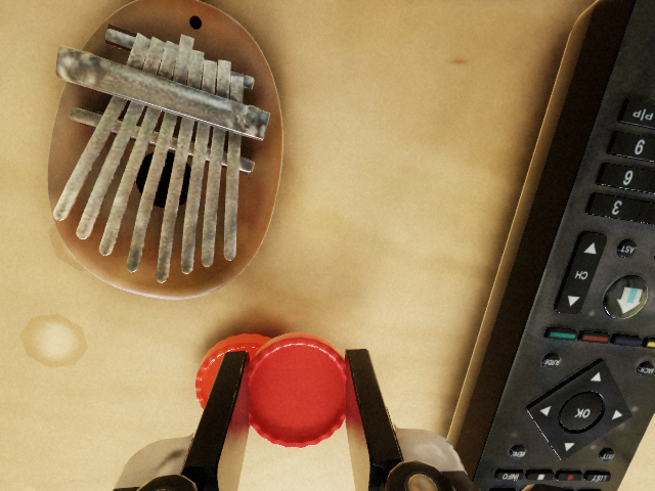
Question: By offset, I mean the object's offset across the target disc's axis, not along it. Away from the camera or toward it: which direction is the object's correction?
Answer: Away from the camera.

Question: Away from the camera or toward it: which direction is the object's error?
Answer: Toward the camera.

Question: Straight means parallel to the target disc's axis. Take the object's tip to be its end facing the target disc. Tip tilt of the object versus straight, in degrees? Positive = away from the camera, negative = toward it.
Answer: +13°

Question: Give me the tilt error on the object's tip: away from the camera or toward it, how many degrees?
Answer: Away from the camera, 13°

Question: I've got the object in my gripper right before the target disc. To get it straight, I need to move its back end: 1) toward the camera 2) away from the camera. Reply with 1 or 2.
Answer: 2

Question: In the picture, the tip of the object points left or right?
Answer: right

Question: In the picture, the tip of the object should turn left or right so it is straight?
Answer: left

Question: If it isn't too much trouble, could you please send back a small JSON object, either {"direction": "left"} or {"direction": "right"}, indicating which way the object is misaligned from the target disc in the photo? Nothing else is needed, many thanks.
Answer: {"direction": "right"}

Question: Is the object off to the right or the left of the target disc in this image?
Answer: The right
